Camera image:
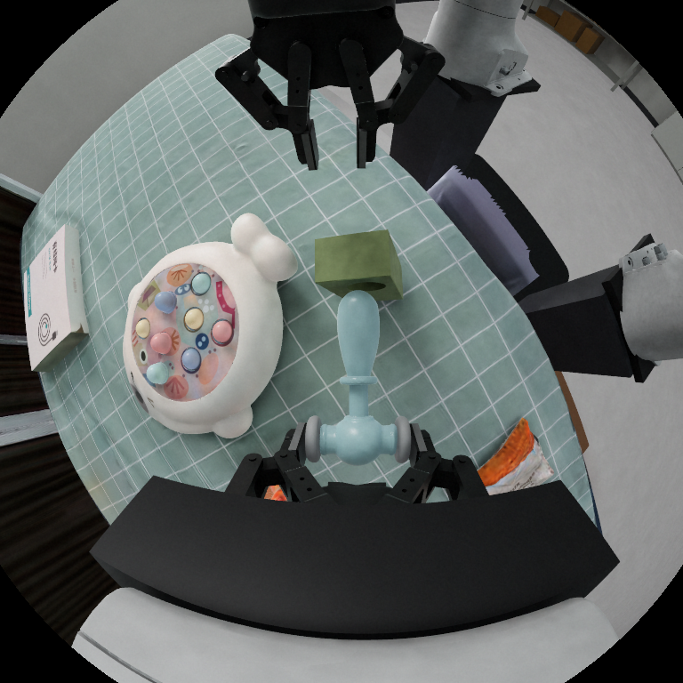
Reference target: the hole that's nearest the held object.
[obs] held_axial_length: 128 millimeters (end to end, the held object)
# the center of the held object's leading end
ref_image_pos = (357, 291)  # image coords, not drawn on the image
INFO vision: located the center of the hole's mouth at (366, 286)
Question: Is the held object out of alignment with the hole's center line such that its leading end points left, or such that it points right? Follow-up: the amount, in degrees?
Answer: 1° right
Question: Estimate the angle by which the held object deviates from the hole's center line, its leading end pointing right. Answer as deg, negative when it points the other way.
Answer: 1
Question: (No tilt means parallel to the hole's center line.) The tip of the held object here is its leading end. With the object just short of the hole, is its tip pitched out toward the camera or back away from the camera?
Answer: Back away from the camera
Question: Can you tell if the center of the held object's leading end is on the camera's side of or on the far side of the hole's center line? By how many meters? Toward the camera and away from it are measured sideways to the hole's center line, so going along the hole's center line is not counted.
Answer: Unclear from this view: somewhere between 0.0160 m to the camera's side and 0.0010 m to the camera's side. I'd look again from closer, or from another side.
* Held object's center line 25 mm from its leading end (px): (358, 323)
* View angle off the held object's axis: 71°
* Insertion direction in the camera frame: [-0.02, -1.00, 0.03]
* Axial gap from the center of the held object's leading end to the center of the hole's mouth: 0.0046 m
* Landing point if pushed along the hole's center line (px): (357, 285)
